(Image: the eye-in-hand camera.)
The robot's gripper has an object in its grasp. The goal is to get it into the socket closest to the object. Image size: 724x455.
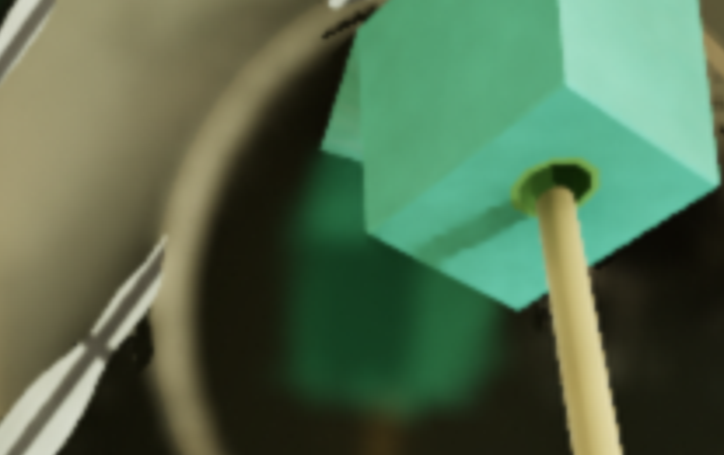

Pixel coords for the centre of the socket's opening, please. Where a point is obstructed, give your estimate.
[554, 188]
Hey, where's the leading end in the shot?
[554, 202]
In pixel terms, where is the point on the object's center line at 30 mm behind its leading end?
[588, 404]
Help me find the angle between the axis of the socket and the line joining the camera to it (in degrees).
53°
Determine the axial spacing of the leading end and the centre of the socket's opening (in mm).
2.1 mm
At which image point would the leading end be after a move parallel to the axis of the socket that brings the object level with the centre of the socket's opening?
[553, 187]
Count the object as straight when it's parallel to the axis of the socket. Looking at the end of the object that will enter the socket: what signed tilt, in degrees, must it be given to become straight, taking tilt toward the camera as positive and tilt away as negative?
10°
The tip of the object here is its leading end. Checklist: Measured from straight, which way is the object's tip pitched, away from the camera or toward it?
The tip is pitched 10° away from the camera.
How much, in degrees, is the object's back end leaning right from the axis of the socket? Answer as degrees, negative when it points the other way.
+3
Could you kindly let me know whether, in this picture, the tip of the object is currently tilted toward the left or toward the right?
The tip is tilted toward the left.
